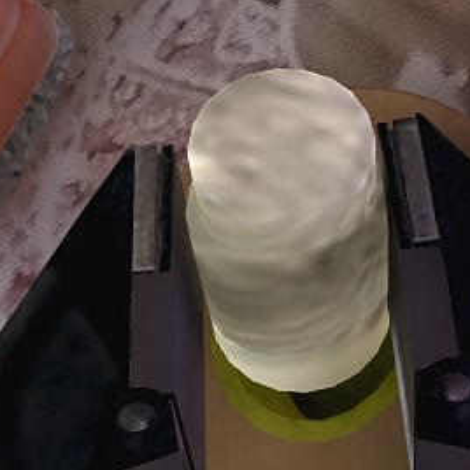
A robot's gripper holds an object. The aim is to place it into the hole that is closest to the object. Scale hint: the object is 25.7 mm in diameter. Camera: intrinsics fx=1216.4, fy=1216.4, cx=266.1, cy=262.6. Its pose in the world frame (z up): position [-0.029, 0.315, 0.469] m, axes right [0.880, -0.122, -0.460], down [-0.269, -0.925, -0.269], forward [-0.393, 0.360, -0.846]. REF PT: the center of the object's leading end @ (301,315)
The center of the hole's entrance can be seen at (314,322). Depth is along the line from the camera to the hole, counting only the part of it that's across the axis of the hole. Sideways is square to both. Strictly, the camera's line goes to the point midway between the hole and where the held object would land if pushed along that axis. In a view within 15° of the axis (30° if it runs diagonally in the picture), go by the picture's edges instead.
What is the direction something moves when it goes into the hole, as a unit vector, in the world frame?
[0.00, 0.00, -1.00]
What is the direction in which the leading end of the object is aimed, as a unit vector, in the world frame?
[-0.40, -0.17, -0.90]
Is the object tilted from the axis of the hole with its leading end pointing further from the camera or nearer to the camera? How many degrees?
Further, 13 deg
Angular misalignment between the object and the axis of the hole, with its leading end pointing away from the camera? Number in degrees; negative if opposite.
13
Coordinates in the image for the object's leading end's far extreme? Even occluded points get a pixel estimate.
(233,271)
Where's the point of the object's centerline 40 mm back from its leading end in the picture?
(282,156)
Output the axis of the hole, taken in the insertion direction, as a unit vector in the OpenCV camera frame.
[0.46, 0.27, 0.85]
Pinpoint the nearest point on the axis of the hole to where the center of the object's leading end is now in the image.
(299,314)
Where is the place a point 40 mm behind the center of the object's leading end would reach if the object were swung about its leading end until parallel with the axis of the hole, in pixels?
(154,236)
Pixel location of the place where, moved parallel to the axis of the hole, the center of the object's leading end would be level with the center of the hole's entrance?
(316,323)
